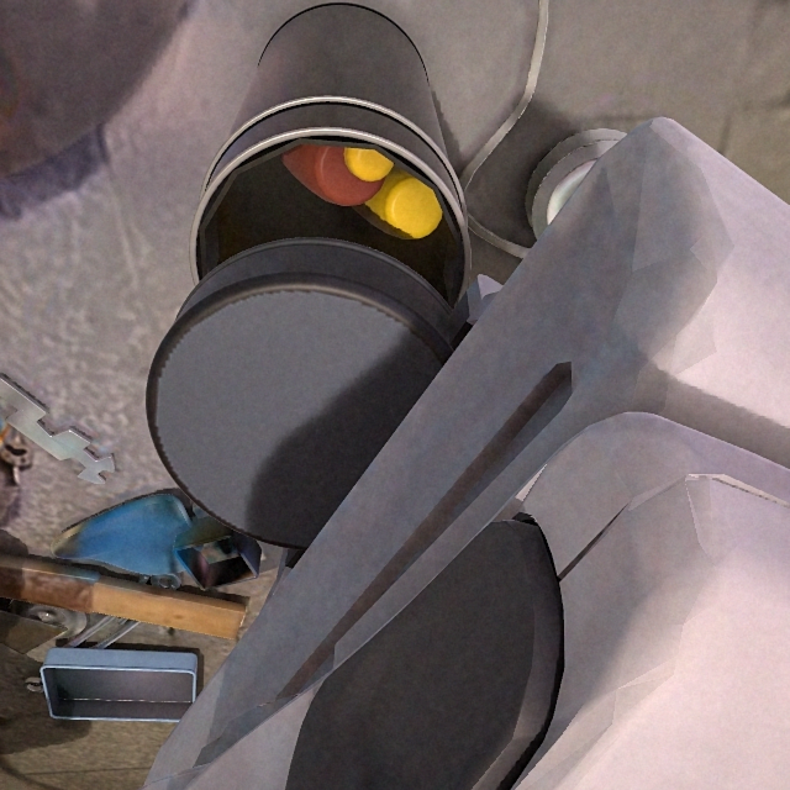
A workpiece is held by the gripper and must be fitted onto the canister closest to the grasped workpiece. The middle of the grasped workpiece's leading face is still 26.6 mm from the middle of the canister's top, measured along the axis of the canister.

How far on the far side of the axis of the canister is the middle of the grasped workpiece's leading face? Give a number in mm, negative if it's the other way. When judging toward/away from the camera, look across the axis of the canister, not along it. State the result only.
20.4
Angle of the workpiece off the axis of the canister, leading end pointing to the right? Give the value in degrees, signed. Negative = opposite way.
5
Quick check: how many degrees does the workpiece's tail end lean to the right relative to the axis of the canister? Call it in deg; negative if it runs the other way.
-5
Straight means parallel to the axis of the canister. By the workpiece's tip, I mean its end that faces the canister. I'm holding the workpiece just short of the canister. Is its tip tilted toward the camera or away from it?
Away from the camera.
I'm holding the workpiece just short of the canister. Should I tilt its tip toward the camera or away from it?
Toward the camera.
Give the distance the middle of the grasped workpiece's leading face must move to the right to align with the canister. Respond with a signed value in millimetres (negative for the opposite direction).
1.0
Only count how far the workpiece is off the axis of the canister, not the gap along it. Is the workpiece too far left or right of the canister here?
left
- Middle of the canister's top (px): (331, 270)
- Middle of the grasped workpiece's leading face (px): (321, 383)
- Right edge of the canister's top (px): (470, 281)
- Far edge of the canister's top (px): (324, 383)
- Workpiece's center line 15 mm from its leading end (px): (314, 413)
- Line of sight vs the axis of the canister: 28°
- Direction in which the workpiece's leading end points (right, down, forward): [0.04, -0.52, 0.85]
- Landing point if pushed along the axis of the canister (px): (324, 331)
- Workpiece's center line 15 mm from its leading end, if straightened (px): (319, 418)
